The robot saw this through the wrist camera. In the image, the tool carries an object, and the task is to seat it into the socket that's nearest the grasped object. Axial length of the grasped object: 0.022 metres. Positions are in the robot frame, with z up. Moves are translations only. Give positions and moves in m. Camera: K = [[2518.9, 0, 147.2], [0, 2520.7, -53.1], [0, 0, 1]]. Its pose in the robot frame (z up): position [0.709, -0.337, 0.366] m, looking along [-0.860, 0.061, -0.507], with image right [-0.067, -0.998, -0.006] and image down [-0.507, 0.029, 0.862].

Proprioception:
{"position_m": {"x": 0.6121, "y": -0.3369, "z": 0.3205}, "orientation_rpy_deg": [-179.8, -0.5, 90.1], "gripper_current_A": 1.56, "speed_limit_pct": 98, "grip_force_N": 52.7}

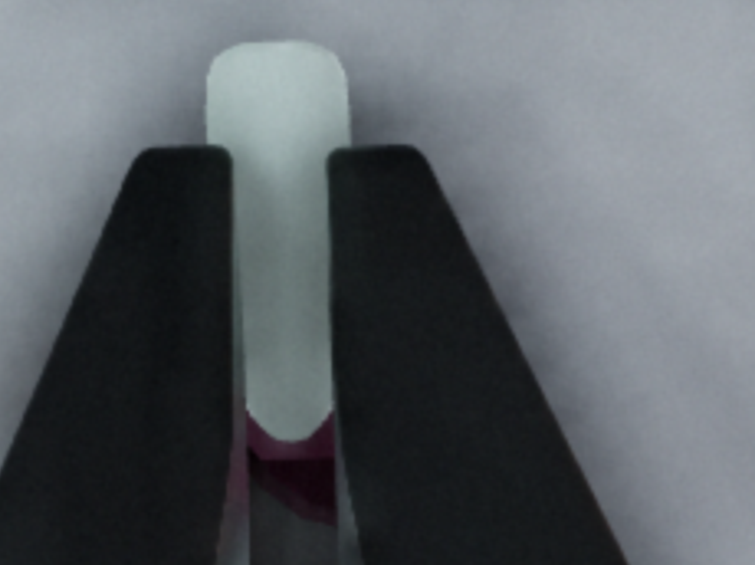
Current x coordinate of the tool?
0.6121 m
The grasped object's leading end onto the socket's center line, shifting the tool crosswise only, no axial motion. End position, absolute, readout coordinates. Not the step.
{"x": 0.6121, "y": -0.3392, "z": 0.3206}
